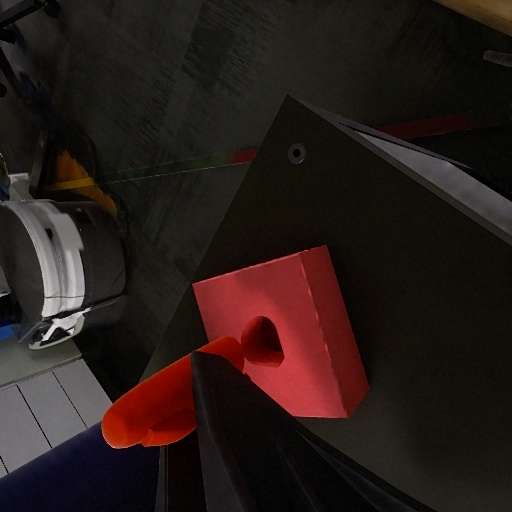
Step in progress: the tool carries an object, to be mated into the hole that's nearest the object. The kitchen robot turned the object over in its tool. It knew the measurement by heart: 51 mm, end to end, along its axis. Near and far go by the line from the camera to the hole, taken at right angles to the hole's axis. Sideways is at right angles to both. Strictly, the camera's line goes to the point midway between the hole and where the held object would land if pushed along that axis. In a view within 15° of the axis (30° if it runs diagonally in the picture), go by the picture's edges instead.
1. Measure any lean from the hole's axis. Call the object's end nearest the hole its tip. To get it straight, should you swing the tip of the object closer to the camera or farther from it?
closer
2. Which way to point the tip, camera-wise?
Toward the camera.
